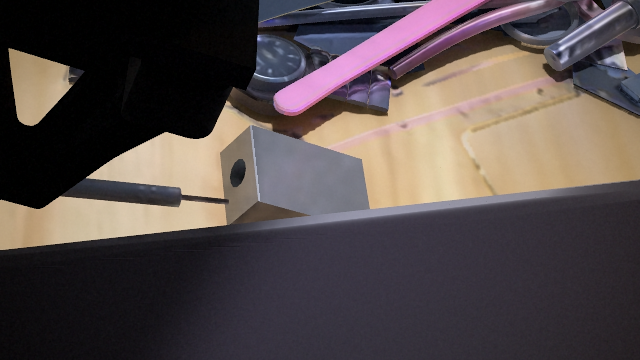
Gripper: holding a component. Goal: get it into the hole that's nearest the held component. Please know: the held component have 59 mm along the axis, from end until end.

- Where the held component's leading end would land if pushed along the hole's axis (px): (232, 203)
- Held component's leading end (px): (228, 202)
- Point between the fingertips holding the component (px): (13, 186)
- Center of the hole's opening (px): (237, 173)
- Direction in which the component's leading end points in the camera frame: [0.92, 0.10, 0.38]
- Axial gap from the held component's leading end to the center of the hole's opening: 1.4 mm
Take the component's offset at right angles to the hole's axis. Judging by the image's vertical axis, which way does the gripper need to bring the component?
Up
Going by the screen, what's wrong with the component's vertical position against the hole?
It's low
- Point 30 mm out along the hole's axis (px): (145, 146)
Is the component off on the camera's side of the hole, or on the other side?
the camera's side
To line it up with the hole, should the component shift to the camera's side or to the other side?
the other side
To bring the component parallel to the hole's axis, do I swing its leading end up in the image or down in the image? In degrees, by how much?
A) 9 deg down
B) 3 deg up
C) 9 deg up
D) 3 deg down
A
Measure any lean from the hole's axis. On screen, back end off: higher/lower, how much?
Lower, 9°
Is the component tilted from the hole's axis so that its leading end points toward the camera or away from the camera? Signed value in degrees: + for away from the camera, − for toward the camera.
-12
